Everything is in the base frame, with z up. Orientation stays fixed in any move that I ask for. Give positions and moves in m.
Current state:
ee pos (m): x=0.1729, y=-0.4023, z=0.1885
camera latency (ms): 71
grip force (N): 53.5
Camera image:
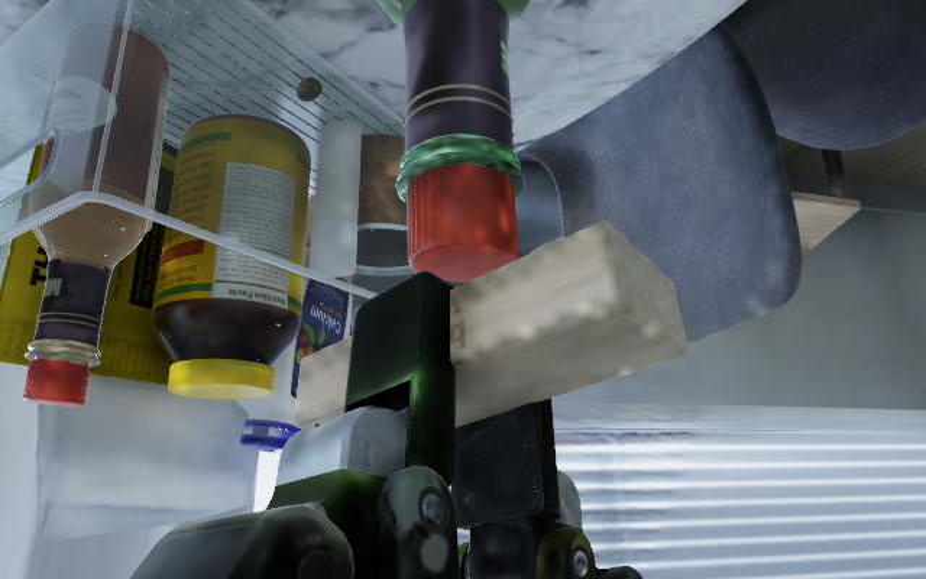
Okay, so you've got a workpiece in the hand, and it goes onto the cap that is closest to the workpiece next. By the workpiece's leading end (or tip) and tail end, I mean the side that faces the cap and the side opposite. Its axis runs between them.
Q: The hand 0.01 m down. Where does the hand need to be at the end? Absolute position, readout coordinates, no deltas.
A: x=0.1729, y=-0.4023, z=0.1785

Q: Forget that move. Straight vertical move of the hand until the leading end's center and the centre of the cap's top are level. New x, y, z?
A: x=0.1729, y=-0.4023, z=0.1766
